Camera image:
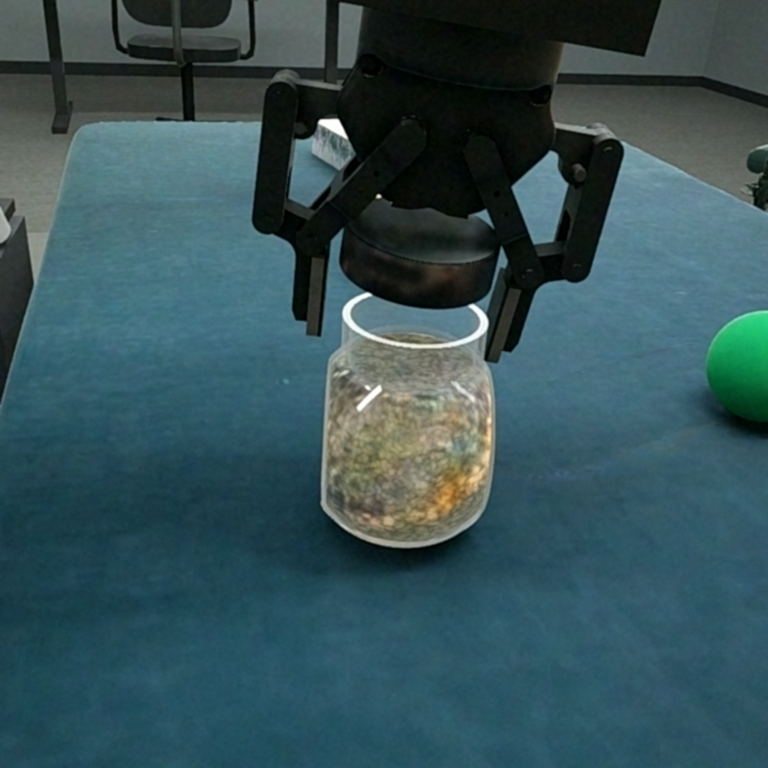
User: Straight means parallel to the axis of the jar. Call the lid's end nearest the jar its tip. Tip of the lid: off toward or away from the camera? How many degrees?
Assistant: Away, 6°
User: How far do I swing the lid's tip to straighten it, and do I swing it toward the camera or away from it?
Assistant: 6°, toward the camera
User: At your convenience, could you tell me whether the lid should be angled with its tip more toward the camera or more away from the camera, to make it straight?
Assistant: Toward
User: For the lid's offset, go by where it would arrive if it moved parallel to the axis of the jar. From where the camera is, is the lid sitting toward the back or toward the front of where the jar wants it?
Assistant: back
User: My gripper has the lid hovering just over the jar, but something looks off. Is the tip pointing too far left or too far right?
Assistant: Too far left.
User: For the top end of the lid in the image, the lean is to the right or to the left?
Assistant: right
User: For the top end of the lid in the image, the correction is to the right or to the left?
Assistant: left
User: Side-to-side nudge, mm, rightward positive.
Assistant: 1.4 mm
